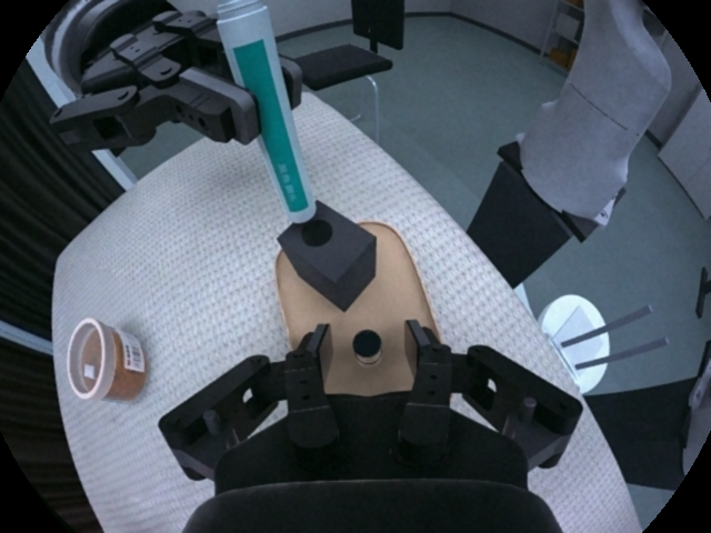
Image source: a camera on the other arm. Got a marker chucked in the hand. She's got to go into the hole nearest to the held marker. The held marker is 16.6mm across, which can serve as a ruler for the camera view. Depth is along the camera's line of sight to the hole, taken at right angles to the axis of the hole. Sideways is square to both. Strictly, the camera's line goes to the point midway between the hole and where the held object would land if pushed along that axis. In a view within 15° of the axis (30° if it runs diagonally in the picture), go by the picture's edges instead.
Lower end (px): (301,210)

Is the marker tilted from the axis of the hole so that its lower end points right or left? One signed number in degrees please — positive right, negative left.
-1

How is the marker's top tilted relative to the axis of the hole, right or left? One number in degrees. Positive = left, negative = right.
-1

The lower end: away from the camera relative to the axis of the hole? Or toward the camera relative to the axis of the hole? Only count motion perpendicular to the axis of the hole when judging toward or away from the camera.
Away

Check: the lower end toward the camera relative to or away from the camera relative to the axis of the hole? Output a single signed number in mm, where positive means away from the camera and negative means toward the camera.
8.5
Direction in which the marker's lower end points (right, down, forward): [0.04, 0.44, 0.90]
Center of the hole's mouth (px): (316,232)
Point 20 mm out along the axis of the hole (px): (309,211)
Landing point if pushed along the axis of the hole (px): (305,223)
